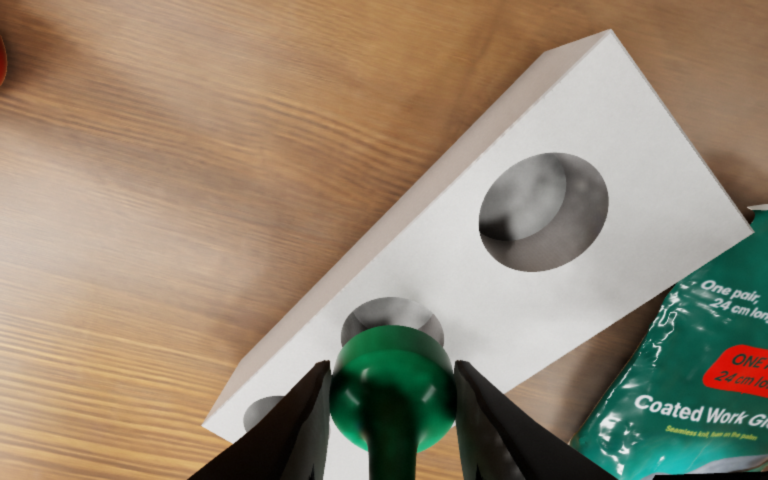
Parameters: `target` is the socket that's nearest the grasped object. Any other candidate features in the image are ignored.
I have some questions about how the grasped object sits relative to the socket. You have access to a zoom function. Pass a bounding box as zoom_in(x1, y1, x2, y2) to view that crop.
zoom_in(250, 180, 530, 460)
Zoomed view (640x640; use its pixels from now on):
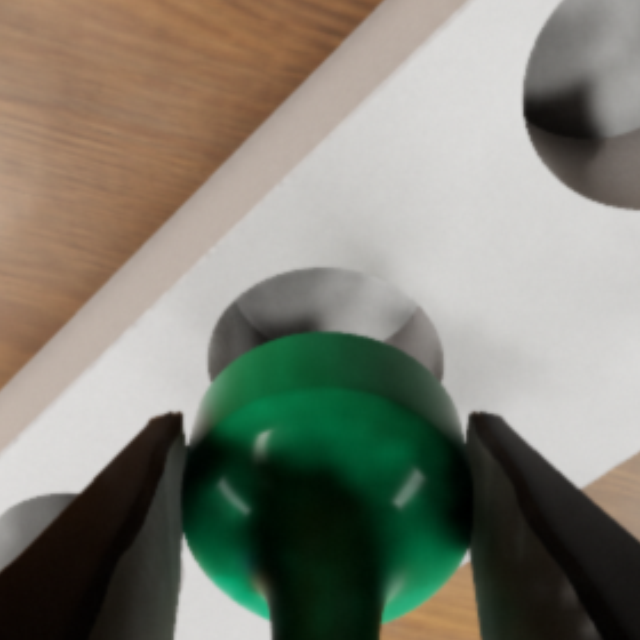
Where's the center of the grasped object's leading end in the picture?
(327, 448)
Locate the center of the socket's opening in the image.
(324, 367)
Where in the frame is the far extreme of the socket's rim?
(323, 455)
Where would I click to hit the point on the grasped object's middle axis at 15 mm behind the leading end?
(326, 529)
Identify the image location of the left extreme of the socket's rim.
(207, 364)
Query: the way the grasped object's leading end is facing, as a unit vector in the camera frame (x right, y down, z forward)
[0.03, -0.31, 0.95]
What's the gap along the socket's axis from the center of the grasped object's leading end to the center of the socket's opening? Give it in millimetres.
19.8 mm
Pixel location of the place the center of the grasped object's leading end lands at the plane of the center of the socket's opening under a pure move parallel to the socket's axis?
(328, 359)
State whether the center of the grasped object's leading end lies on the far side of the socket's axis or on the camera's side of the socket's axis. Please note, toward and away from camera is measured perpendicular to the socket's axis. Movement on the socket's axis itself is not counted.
Camera's side
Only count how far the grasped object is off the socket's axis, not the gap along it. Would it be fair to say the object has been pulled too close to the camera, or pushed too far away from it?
pulled
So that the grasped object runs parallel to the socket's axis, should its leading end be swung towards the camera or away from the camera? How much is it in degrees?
5° towards
